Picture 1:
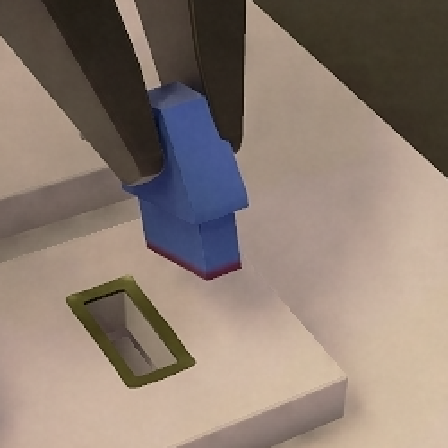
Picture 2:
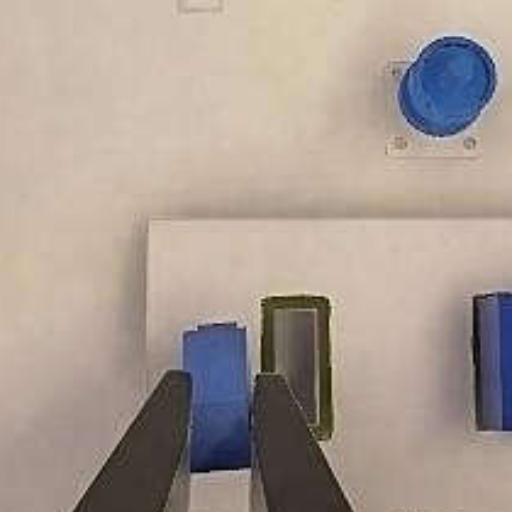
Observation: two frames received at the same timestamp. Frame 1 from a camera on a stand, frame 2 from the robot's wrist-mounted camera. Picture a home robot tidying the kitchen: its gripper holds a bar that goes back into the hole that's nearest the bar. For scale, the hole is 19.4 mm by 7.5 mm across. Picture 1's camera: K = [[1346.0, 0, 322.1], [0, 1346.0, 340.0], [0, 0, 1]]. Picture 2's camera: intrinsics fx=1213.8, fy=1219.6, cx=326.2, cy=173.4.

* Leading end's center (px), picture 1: [193, 257]
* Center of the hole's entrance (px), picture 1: [130, 331]
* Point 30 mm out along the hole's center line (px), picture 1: [121, 174]
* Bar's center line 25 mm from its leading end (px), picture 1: [171, 103]
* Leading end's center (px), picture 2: [223, 378]
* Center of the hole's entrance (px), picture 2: [296, 366]
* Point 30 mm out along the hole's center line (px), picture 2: [307, 363]
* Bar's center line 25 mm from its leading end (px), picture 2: [218, 432]
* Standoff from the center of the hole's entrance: 9 mm
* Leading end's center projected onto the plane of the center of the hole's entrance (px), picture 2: [223, 378]
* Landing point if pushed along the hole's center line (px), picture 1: [193, 300]

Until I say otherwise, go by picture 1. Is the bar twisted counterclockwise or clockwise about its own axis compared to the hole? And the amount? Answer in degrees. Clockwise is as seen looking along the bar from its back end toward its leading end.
Counterclockwise, 6°

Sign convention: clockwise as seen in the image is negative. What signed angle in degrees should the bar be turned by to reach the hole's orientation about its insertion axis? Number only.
-6

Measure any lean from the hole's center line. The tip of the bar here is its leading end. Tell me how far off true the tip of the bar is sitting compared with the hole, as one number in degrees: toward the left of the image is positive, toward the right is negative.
-6°

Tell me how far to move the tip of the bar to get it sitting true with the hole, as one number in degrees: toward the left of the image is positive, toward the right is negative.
6°

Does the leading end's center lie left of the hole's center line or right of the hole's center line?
Right

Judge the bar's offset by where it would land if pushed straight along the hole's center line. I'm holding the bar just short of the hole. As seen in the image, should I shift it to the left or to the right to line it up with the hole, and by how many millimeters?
To the left, 10 mm

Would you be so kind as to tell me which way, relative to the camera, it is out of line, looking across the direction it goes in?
Away from the camera

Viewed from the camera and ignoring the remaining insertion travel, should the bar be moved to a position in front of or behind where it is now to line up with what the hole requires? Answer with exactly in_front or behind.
in_front

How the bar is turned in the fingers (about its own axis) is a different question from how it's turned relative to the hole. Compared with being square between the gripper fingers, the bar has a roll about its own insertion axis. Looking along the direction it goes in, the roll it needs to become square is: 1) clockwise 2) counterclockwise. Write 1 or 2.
1

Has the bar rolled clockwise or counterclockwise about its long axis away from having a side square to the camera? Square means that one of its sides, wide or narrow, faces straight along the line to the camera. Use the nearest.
Counterclockwise

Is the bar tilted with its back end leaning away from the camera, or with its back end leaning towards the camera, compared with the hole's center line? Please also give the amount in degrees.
Away, 16°

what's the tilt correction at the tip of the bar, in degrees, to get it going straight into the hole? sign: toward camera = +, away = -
-16°
